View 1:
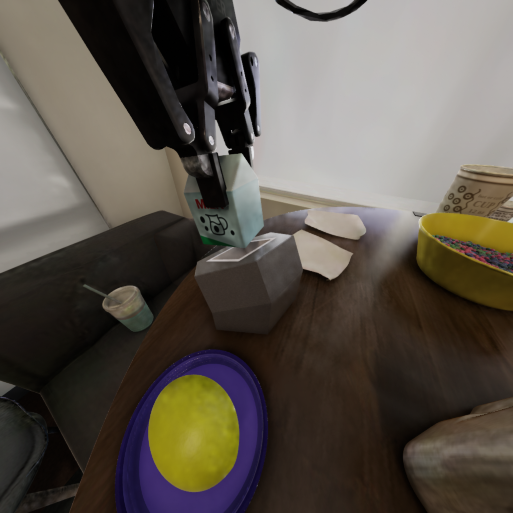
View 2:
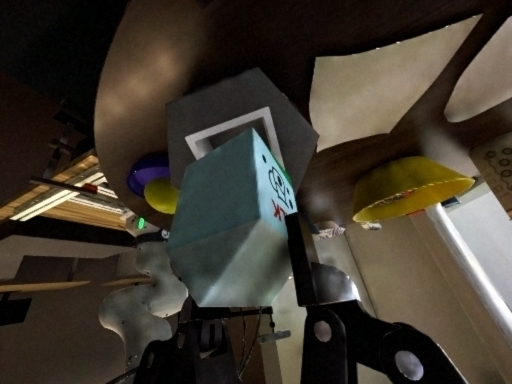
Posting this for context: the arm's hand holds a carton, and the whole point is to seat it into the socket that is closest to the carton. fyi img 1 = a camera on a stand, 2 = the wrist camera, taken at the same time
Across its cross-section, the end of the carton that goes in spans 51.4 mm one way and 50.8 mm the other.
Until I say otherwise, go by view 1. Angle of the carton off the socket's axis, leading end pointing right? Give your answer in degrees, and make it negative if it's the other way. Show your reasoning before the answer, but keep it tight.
Leading end at [235, 235]
30 mm back along its center line: [228, 209]
If it were straight, that would be at [225, 208]
The difference has a component of 3.1 px right
At about 0.97 px/mm, that's 3.1 / 0.97 = 3.2 mm
Its tail end leans asin(3.2 / 30) = 6° that way, so its leading end points left
So: -6
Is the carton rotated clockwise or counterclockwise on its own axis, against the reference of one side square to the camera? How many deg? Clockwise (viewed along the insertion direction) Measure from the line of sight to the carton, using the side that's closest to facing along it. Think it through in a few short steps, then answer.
Across its leading end, its midline runs from [216, 233] to [256, 236]
Square to the camera, that would run from [212, 240] to [257, 230]
So it's rolled about 35° clockwise
So: clockwise, 35 degrees
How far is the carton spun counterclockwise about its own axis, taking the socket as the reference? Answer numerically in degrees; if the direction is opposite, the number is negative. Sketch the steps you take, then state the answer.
Across its leading end, its midline runs from [216, 233] to [256, 236]
Matched to the socket, that would run from [220, 231] to [252, 239]
So it's rolled about 15° counterclockwise
So: 15
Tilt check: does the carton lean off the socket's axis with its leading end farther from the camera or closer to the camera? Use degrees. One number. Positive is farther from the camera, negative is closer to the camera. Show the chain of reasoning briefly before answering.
If it were straight, the carton would be seen about 83° from end-on
It's seen about 64° from end-on
Its tail end leans 83 - 64 = 19° closer to the camera, so its leading end points farther from the camera
So: 19
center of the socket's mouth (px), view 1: [240, 249]
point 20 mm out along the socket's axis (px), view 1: [234, 233]
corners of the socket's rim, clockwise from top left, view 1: [210, 259], [241, 243], [271, 239], [239, 259]
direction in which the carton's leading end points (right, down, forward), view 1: [0.15, 0.81, 0.57]
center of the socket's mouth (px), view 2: [241, 162]
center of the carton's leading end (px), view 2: [241, 172]
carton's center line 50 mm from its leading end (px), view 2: [243, 244]
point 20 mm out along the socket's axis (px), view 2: [241, 175]
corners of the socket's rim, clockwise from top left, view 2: [193, 141], [263, 116], [281, 180], [224, 198]
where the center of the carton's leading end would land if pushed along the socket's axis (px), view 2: [241, 161]
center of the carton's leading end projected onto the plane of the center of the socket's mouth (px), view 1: [240, 249]
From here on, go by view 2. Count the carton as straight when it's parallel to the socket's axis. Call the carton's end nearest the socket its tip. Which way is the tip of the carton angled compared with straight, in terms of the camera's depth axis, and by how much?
Toward the camera, 20°
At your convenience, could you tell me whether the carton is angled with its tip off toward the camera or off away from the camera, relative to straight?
Toward
